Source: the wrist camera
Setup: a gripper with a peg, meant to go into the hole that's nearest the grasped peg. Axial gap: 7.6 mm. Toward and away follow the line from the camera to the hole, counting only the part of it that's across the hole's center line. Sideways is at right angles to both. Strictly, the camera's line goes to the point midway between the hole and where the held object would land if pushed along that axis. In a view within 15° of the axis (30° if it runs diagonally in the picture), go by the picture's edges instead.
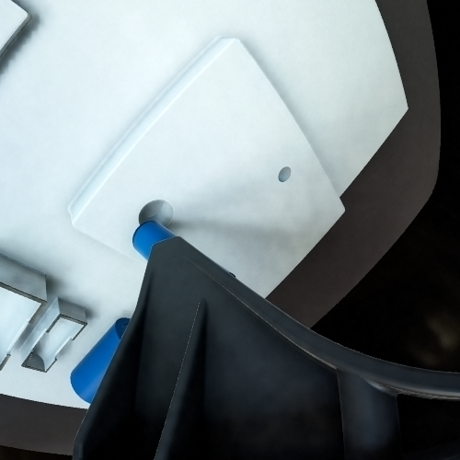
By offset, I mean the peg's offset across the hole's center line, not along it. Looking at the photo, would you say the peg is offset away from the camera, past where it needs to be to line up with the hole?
Yes

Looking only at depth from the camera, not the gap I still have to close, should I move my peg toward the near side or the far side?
Toward the near side.

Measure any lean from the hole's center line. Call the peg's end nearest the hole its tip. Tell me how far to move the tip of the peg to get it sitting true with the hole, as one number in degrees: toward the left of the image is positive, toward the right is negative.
-14°

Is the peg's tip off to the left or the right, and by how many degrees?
The left, 14°

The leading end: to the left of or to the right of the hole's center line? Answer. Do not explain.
left

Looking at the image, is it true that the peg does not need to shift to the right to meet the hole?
No
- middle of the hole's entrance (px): x=156, y=216
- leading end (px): x=148, y=237
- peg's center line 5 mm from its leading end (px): x=153, y=241
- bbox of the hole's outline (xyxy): [138, 200, 173, 232]
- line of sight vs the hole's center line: 35°
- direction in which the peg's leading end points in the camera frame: [-0.59, -0.35, 0.72]
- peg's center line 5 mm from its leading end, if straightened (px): x=151, y=243
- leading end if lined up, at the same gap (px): x=161, y=224
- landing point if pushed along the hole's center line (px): x=143, y=228
